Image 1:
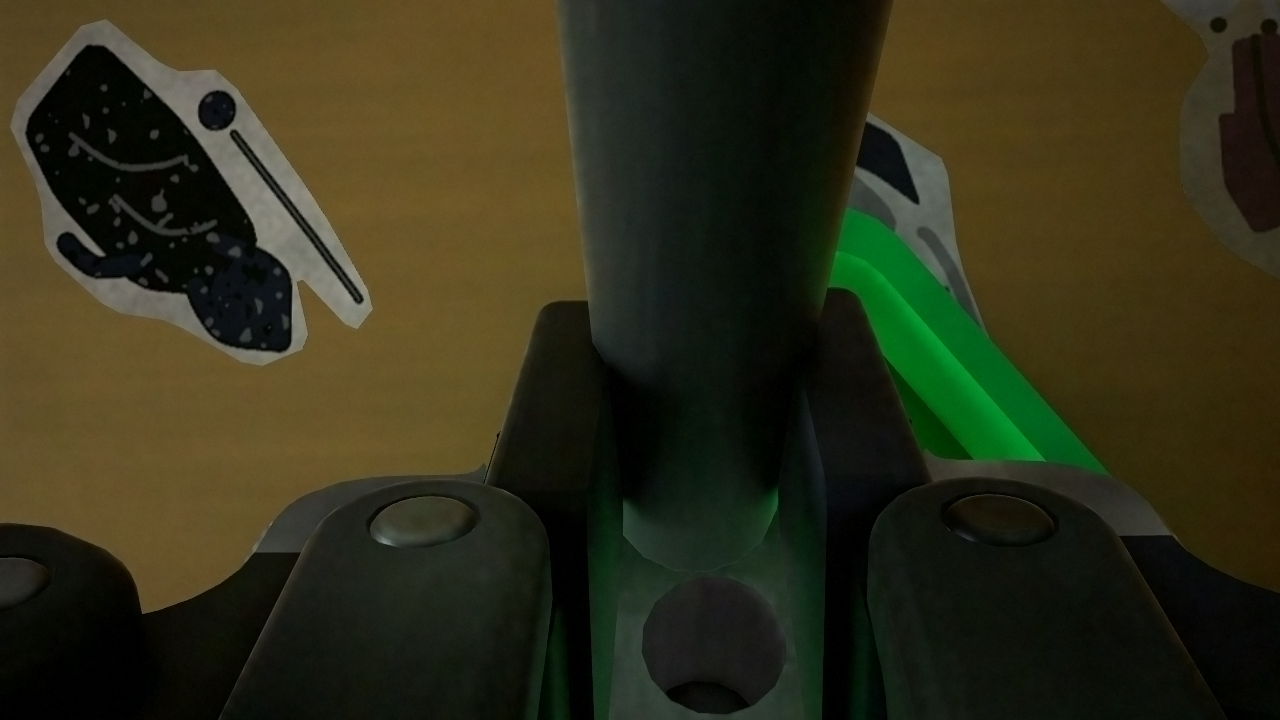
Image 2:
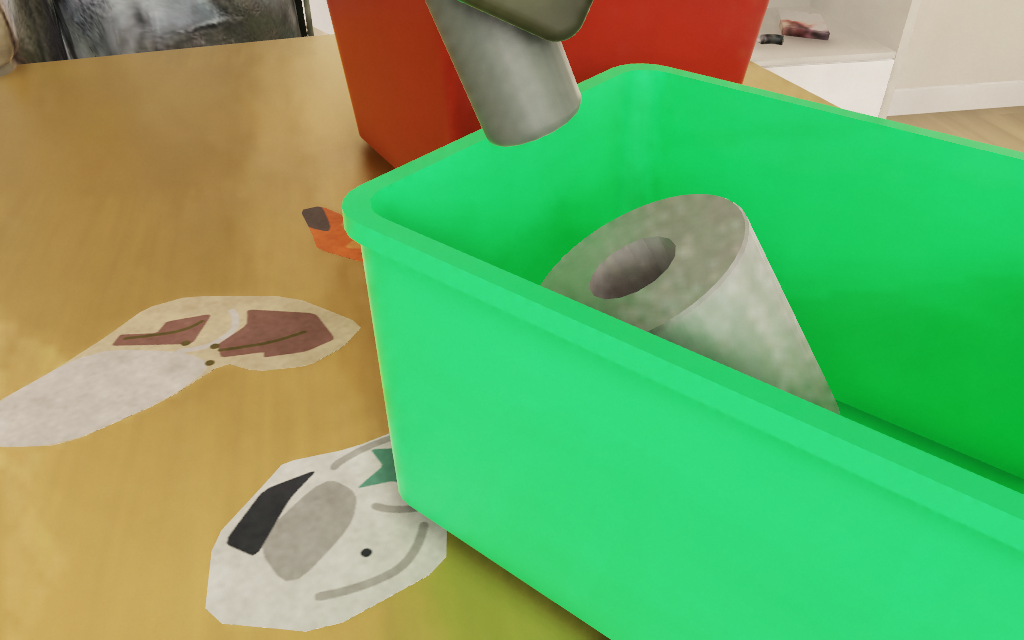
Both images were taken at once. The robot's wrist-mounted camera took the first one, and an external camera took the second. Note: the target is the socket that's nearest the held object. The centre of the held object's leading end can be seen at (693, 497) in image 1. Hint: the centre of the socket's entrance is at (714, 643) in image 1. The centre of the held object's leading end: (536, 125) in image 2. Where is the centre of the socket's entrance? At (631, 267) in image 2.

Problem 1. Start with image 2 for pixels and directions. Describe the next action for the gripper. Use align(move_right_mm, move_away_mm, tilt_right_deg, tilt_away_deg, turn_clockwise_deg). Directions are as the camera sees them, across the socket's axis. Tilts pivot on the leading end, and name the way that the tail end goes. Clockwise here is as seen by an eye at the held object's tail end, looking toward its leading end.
align(1.6, 3.7, -8, 0, 0)
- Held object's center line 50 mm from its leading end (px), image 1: (708, 219)
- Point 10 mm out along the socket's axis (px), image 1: (718, 608)
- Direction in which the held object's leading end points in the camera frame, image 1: [0.02, 0.44, 0.90]
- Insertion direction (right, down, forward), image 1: [0.00, 0.56, 0.83]
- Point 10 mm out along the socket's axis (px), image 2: (605, 222)
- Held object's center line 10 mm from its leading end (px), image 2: (511, 65)
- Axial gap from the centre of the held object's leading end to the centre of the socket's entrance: 32.0 mm
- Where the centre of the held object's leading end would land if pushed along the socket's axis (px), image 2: (628, 280)
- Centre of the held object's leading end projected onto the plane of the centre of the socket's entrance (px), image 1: (683, 627)

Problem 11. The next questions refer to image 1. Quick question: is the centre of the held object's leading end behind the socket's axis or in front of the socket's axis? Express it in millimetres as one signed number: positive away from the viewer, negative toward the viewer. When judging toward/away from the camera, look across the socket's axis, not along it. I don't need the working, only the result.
1.6

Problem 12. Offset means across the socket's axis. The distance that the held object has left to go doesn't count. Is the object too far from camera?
Yes
